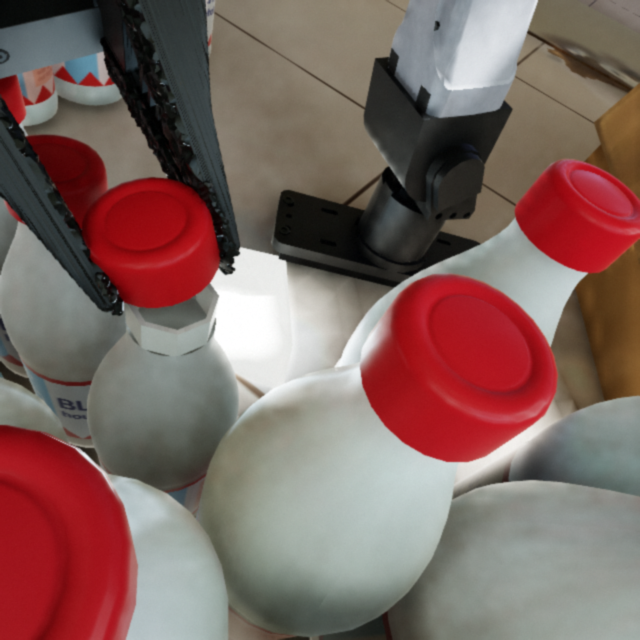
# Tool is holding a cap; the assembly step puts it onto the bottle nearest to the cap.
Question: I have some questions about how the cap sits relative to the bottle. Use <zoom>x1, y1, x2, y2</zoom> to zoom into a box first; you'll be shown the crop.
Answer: <zoom>30, 170, 240, 380</zoom>
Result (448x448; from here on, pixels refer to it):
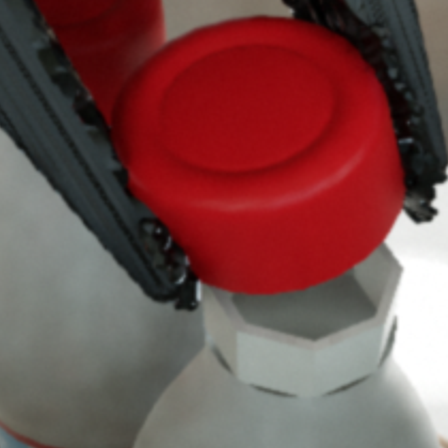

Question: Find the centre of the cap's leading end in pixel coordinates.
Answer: (280, 189)

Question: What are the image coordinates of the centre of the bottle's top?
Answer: (306, 271)

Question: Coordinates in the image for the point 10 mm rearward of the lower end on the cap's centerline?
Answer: (257, 131)

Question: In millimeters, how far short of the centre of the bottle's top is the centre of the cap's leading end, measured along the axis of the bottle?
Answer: 10.8 mm

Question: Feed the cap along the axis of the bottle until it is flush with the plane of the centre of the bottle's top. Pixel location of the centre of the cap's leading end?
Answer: (278, 247)

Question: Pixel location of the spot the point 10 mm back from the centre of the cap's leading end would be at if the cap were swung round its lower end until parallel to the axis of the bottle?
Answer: (281, 127)

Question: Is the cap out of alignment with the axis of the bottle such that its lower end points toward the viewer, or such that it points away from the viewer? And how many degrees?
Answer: Away, 4 degrees

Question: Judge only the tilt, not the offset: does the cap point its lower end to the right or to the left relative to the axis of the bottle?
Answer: Right

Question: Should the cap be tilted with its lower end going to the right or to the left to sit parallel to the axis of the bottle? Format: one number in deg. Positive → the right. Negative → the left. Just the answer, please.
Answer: -14

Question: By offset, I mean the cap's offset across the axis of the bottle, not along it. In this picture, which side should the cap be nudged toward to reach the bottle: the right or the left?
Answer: It should be nudged toward the right.

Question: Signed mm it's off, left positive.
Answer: 3.5 mm

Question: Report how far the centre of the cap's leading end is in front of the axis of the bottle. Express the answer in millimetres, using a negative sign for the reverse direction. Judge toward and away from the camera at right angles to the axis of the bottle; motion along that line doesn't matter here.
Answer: -3.5

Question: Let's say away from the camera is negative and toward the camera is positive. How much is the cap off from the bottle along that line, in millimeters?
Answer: -3.5 mm

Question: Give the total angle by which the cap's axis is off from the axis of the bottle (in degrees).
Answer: 15 degrees
